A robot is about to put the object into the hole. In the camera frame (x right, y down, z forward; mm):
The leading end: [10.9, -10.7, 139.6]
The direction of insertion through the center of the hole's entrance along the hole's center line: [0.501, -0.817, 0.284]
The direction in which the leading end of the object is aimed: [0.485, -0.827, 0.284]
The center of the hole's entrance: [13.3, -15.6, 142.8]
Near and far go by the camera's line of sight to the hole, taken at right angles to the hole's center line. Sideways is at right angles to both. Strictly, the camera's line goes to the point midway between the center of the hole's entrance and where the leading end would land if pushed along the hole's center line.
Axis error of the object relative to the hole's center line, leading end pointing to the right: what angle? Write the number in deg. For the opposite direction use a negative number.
-1
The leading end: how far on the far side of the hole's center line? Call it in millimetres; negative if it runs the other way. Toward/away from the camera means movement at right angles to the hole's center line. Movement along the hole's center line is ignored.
-1.5
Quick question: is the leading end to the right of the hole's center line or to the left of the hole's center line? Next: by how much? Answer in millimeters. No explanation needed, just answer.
Right, 0.5 mm
